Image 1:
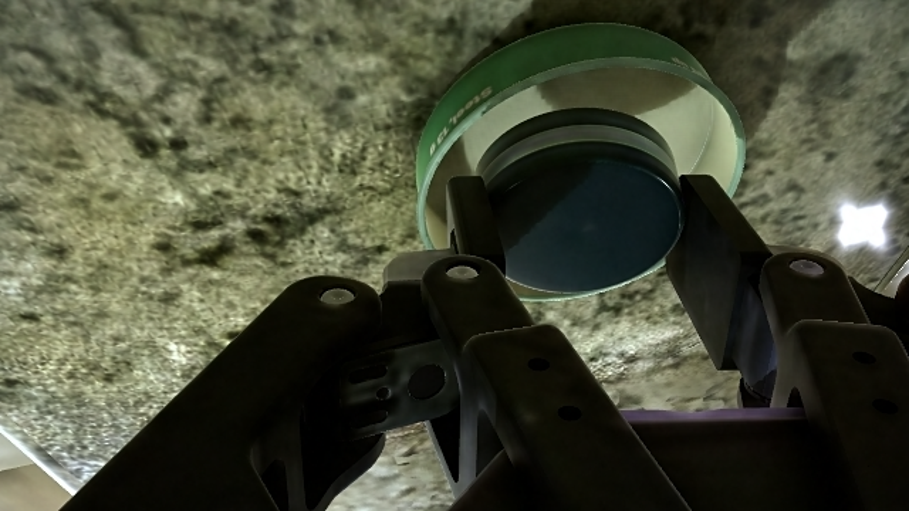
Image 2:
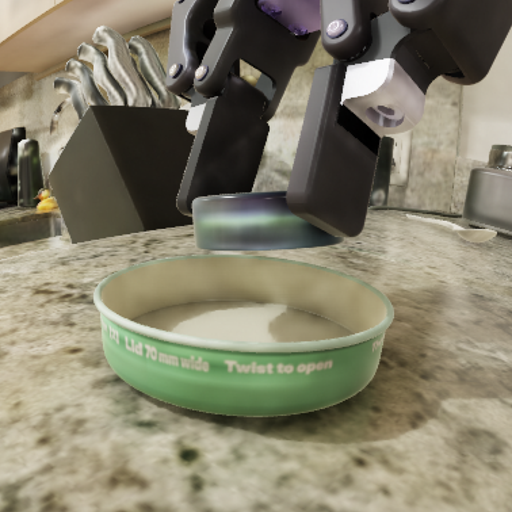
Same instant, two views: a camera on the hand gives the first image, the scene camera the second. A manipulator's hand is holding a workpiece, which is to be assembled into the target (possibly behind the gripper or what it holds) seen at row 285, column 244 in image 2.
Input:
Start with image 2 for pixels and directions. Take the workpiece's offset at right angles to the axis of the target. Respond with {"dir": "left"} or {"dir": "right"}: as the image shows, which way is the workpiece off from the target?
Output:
{"dir": "right"}
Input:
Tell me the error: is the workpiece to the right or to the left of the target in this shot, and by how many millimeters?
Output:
To the right, 5.9 millimeters
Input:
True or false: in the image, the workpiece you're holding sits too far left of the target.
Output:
False
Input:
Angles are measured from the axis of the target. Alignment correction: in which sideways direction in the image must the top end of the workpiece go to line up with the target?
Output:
Right
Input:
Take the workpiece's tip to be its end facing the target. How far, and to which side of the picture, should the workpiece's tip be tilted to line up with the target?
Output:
7° to the left
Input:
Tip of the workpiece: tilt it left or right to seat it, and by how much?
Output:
Left by 7°
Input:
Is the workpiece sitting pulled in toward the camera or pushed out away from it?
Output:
Pushed out away from the camera, 14.1 mm.
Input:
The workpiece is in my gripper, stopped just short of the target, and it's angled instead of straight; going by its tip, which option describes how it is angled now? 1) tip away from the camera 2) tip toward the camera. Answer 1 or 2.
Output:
2
